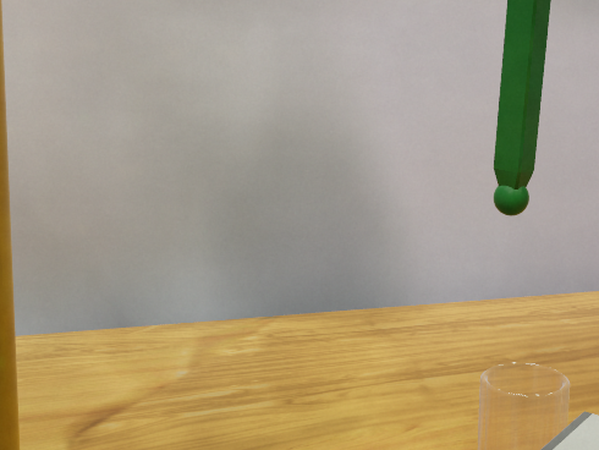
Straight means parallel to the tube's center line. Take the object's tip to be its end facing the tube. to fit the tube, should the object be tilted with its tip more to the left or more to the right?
right
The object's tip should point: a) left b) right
b
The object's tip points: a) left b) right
a
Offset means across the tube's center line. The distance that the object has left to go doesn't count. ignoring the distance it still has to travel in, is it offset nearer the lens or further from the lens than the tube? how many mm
nearer the lens, 5 mm
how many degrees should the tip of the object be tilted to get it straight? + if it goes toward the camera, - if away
+6.0°
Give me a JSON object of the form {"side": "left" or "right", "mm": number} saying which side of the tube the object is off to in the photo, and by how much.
{"side": "left", "mm": 3}
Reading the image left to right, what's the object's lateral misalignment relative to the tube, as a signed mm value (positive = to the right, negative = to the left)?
-3 mm
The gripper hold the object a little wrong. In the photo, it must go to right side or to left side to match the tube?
Right side
